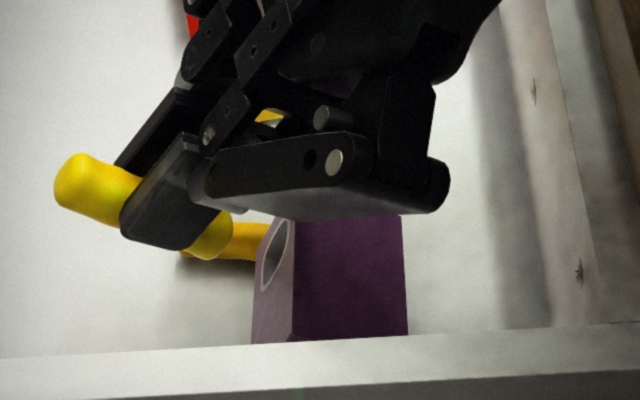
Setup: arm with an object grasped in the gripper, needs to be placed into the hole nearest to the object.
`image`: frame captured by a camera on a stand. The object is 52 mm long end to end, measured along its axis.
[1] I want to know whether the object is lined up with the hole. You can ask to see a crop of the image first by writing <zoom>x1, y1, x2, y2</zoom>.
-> <zoom>20, 60, 350, 390</zoom>
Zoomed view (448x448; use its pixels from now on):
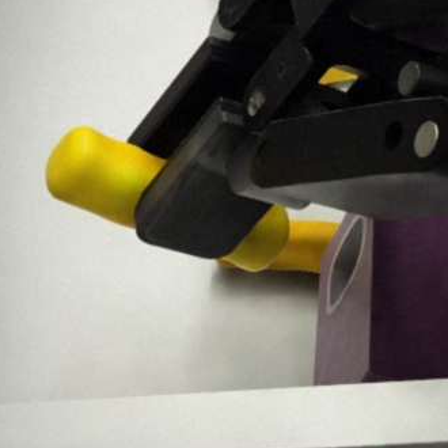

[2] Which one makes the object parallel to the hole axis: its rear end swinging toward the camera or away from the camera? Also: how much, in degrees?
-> away, 20°

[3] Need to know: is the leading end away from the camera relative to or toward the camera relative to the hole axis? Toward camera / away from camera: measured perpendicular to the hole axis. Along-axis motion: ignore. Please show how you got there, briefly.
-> Leading end at [275, 240], hole at [345, 261]
Gap along the axis ≈ 14.7 mm
Pushed straight in, it lands at [340, 262]
Its miss has a component of 4.5 px away from the camera
Scale that way ≈ 1.16 px/mm
Offset = 4.5 / 1.16 = 3.9 mm
Answer: away

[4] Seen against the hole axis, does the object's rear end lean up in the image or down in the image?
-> up

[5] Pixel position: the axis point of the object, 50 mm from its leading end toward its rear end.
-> [68, 161]

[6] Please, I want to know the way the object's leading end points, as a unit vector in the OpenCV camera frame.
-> [0.76, 0.32, 0.57]

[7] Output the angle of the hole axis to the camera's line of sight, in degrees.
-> 76°

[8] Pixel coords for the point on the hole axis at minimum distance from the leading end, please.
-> [280, 239]

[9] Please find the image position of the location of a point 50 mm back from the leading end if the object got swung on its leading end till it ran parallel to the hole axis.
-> [44, 162]
